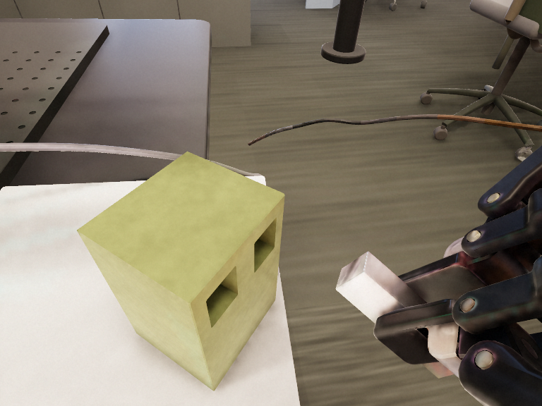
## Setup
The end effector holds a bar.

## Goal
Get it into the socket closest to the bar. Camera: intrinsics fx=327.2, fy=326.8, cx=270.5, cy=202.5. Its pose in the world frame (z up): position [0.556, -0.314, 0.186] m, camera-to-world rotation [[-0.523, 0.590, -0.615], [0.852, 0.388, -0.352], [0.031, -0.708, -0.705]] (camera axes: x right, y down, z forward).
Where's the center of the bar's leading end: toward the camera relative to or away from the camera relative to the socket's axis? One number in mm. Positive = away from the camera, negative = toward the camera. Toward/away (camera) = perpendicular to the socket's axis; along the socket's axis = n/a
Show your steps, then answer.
Leading end at (351, 269), socket at (265, 245)
Gap along the axis ≈ 35.1 mm
Pushed straight in, it lands at (277, 233)
Its miss has a component of 5.1 px away from the camera
Scale that way ≈ 0.71 px/mm
Offset = 5.1 / 0.71 = 7.2 mm
Answer: 7.2
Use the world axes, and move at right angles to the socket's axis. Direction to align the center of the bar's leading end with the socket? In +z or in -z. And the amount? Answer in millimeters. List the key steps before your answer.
Move down in the image ≈ 7.0 mm, along [0.82, 0.00, -0.57]
Move away from the camera ≈ -7.2 mm, along [-0.57, 0.00, -0.82]
z: 7.0 × -0.57 + -7.2 × -0.82 = 1.9 mm
Answer: +z, 1.9 mm
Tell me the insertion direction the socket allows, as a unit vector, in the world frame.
[0.00, -1.00, 0.00]
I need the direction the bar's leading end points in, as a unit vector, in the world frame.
[0.04, -0.87, 0.48]
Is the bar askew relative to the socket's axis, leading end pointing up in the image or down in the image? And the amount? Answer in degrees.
up, 14 degrees
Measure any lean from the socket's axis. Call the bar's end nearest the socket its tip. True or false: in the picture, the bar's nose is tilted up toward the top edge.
True
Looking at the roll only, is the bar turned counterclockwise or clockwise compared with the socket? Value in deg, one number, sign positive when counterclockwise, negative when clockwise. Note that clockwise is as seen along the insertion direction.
-12
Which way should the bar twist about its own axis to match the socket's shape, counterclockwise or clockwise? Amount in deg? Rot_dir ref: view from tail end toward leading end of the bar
counterclockwise, 12 degrees
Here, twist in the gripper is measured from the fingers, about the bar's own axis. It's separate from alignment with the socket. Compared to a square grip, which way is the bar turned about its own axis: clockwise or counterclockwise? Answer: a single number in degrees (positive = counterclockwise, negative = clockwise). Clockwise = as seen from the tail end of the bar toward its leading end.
-11
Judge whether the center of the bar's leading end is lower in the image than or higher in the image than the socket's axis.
higher
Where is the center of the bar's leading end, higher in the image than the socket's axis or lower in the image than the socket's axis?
higher
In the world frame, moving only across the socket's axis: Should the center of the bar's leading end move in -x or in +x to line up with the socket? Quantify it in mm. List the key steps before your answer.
Move down in the image ≈ 7.0 mm, along [0.82, 0.00, -0.57]
Move away from the camera ≈ -7.2 mm, along [-0.57, 0.00, -0.82]
x: 7.0 × 0.82 + -7.2 × -0.57 = 9.8 mm
Answer: +x, 9.8 mm
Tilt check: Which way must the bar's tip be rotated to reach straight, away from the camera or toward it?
The tip must be rotated 26° away from the camera.
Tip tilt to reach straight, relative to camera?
26° away from the camera.
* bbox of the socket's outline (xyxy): [254, 216, 276, 273]
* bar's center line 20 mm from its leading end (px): (387, 301)
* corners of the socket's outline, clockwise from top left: (276, 216), (274, 247), (254, 273), (254, 243)
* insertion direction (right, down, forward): [-0.85, -0.39, 0.35]
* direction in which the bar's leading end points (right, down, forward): [-0.75, -0.66, -0.06]
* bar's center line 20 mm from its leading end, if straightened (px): (400, 293)
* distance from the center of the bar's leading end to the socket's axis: 10.0 mm
